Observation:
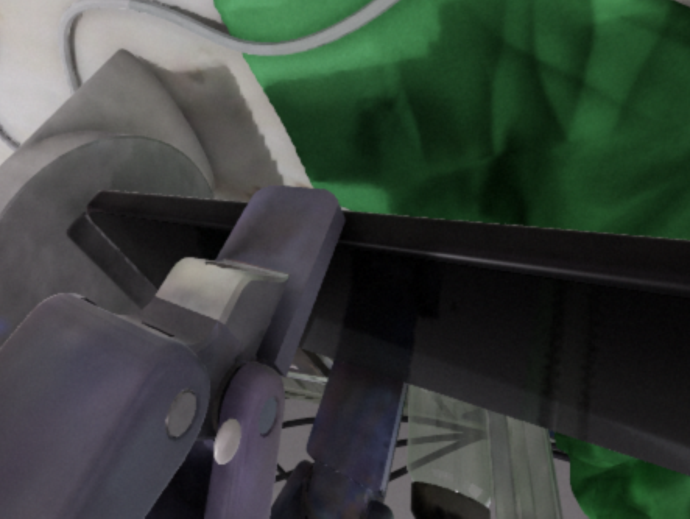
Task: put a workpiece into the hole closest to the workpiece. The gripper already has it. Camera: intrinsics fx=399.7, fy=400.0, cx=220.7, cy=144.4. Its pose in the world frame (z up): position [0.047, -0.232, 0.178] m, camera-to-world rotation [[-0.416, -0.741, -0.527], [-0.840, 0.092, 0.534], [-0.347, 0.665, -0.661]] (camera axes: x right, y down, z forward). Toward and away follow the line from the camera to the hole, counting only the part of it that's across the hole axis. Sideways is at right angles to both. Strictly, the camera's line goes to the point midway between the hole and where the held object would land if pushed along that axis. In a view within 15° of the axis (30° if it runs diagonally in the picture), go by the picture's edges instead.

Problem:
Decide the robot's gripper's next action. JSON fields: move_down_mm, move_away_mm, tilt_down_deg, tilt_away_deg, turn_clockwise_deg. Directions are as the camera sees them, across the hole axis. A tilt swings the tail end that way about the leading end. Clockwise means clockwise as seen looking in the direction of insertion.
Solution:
{"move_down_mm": 9.2, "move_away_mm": 14.7, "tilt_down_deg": 8, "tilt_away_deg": -1, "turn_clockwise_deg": 1}

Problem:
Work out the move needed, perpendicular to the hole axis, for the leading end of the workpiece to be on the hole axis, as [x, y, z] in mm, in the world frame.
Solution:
[-16.6, 1.4, 5.0]

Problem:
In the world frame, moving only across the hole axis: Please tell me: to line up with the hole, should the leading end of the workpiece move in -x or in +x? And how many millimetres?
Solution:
16.6 mm -x

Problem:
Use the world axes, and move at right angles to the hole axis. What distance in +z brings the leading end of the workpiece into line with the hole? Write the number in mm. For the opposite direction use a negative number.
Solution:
5.0

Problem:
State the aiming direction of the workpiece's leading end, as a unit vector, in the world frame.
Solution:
[-0.01, 0.99, -0.13]
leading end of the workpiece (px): (135,253)
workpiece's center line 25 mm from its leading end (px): (178,263)
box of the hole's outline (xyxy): [63, 209, 172, 325]
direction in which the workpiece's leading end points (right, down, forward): [-0.79, 0.02, 0.62]
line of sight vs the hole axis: 39°
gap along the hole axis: 17.9 mm
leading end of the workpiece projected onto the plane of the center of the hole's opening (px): (112,242)
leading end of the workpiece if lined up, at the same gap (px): (147,285)
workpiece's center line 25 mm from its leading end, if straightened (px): (173,271)
